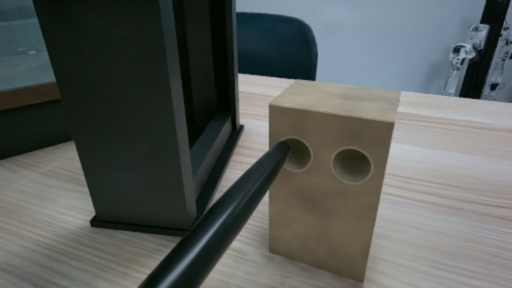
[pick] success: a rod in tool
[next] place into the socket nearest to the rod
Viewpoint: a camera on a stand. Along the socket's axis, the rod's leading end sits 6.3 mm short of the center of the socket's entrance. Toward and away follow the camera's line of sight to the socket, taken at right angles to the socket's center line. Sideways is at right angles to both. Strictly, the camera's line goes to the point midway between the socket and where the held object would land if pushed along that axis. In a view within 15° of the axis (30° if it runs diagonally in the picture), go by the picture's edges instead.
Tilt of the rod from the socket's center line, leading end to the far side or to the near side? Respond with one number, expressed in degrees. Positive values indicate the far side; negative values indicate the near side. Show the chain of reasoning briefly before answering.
Leading end at (285, 146)
50 mm back along its center line: (227, 218)
If it were straight, that would be at (227, 218)
The difference has a component of 0.3 px to the near side
At about 2.22 px/mm, that's 0.3 / 2.22 = 0.1 mm
Its rear end leans asin(0.1 / 50) = 0° that way
Answer: 0
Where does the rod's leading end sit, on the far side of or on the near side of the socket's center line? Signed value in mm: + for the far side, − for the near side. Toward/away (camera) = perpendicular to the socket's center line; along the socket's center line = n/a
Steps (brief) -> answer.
Leading end at (285, 146), socket at (293, 154)
Gap along the axis ≈ 6.3 mm
Pushed straight in, it lands at (290, 140)
Its miss has a component of 8.8 px to the near side
Scale that way ≈ 1.9 px/mm
Offset = 8.8 / 1.9 = 4.6 mm
Answer: -4.6
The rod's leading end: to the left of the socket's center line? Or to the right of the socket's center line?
Left
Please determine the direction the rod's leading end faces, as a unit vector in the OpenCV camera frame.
[0.42, -0.42, 0.80]
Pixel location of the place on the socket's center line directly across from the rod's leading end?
(289, 161)
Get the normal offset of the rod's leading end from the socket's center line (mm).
6.8 mm
